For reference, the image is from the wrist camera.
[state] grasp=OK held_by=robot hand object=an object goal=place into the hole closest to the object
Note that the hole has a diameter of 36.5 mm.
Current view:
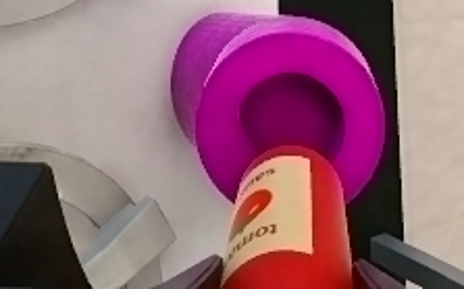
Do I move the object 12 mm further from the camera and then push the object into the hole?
Not yet. That move goes the wrong way. Move the object 12 mm nearer to the camera. Then guide it straight in.
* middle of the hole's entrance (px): [290, 127]
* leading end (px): [290, 194]
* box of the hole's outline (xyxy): [235, 72, 344, 182]
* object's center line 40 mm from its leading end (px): [287, 281]
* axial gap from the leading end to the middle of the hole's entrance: 19 mm
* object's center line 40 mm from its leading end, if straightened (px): [289, 280]
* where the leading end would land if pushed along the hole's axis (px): [291, 165]
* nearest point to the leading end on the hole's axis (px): [289, 153]
